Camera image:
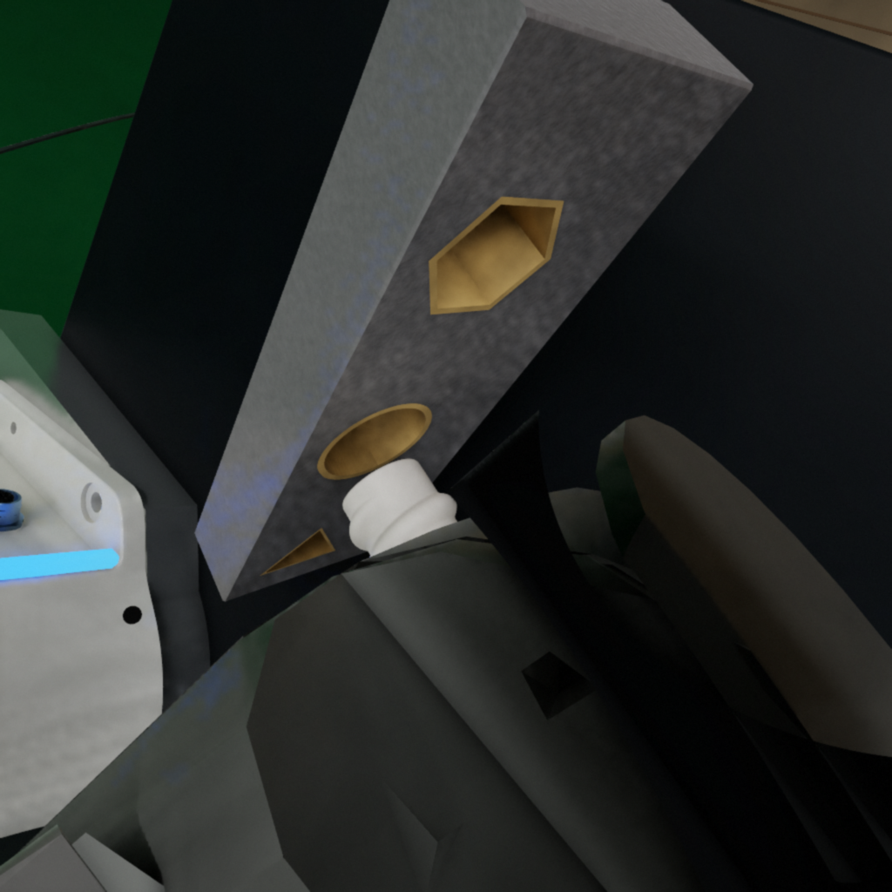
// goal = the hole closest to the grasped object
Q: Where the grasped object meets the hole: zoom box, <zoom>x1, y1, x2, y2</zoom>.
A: <zoom>240, 340, 460, 560</zoom>
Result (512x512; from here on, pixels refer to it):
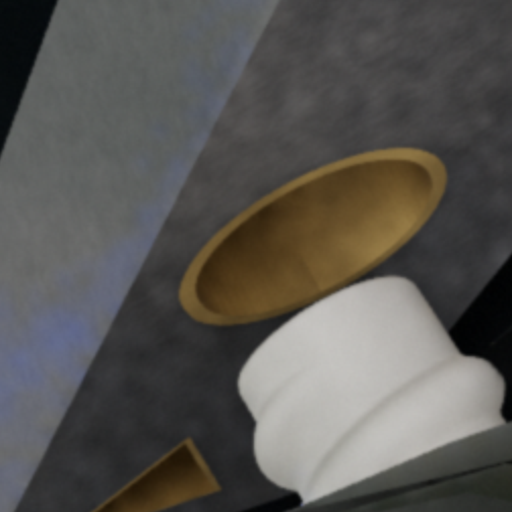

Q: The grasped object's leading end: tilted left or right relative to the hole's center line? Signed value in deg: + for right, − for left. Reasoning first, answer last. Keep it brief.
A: Leading end at [327, 336]
10 mm back along its center line: [379, 420]
If it were straight, that would be at [374, 423]
The difference has a component of 5.3 px right
At about 10.55 px/mm, that's 5.3 / 10.55 = 0.5 mm
Its tail end leans asin(0.5 / 10) = 3° that way, so its leading end points left
Answer: -3

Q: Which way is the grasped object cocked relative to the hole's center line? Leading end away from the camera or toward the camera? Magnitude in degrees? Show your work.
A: If it were straight, the grasped object would be seen about 70° from end-on
It's seen about 70° from end-on
Its tail end leans 70 - 70 = 0°
Answer: 0°
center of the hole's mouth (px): [316, 240]
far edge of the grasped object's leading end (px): [344, 365]
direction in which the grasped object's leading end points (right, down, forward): [-0.53, -0.78, 0.34]
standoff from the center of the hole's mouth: 9.4 mm
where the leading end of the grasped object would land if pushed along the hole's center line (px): [284, 259]
